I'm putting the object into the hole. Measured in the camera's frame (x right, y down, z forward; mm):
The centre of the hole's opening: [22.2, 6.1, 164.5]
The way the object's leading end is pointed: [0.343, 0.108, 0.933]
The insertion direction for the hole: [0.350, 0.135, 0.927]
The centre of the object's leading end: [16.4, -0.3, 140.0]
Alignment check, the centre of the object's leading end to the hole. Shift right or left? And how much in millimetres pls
left, 3.4 mm

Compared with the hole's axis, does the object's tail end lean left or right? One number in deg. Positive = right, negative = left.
0

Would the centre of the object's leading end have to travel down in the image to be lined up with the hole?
yes

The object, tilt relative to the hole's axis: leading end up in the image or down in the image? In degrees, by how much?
up, 2°
